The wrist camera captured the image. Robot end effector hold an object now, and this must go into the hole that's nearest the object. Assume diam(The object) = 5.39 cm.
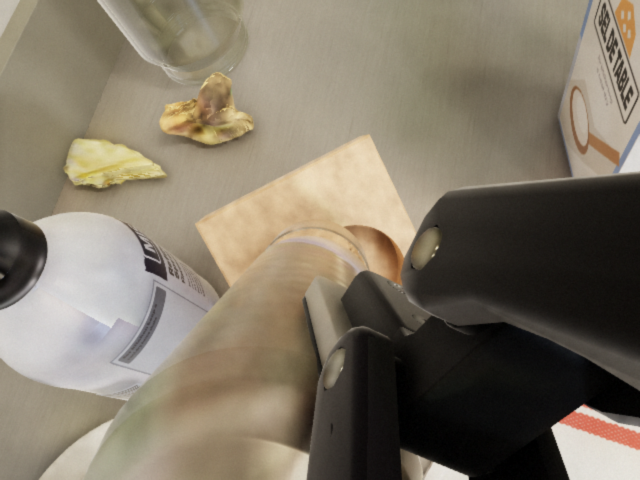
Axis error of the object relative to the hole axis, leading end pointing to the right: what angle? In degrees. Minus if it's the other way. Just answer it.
6
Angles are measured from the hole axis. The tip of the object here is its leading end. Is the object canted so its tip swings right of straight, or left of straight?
Right
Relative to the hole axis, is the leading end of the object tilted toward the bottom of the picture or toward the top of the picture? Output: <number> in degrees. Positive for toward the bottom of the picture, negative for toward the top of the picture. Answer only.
1
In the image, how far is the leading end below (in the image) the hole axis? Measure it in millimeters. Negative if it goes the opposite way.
-6
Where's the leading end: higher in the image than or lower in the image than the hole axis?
Higher
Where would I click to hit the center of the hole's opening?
(355, 276)
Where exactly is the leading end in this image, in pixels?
(316, 270)
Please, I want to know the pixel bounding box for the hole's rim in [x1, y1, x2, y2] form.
[303, 225, 406, 326]
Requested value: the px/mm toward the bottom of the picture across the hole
1.8
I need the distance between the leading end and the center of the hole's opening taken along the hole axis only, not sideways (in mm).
10 mm
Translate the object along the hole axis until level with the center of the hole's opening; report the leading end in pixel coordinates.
(315, 265)
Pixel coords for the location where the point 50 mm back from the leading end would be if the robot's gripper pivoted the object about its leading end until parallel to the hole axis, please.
(322, 296)
